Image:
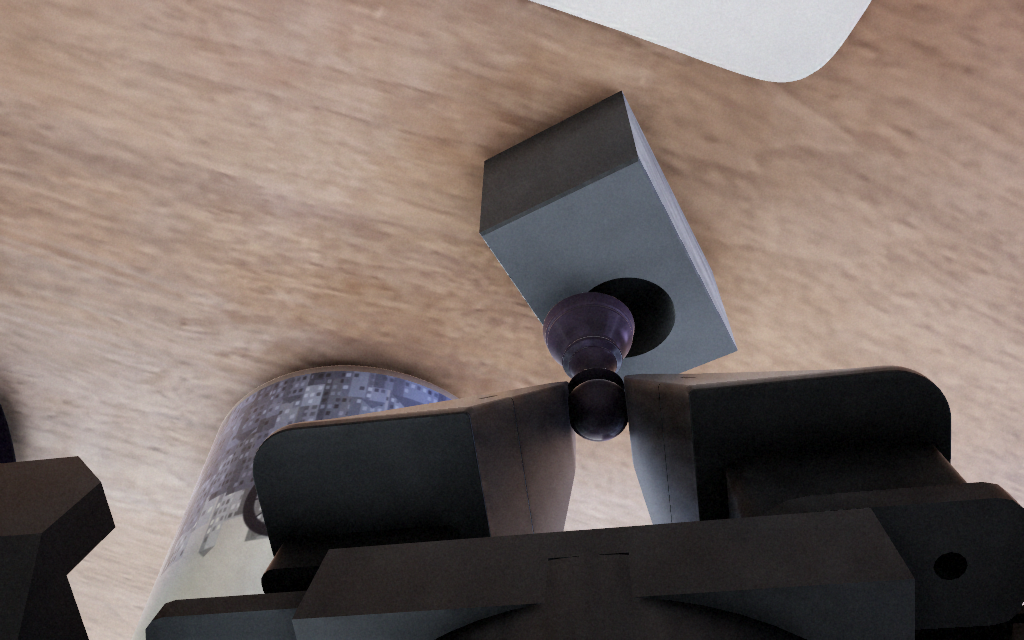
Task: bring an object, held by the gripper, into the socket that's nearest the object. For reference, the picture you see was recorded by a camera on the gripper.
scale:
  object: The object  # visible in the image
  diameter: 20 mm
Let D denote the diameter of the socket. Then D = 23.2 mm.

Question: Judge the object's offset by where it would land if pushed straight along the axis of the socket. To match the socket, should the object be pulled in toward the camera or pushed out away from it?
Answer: Pushed out
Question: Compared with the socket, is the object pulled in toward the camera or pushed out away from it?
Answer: Pulled in
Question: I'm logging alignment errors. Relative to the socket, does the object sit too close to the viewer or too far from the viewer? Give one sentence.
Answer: It sits too close to the viewer.
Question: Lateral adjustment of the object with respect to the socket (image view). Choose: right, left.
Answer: Right
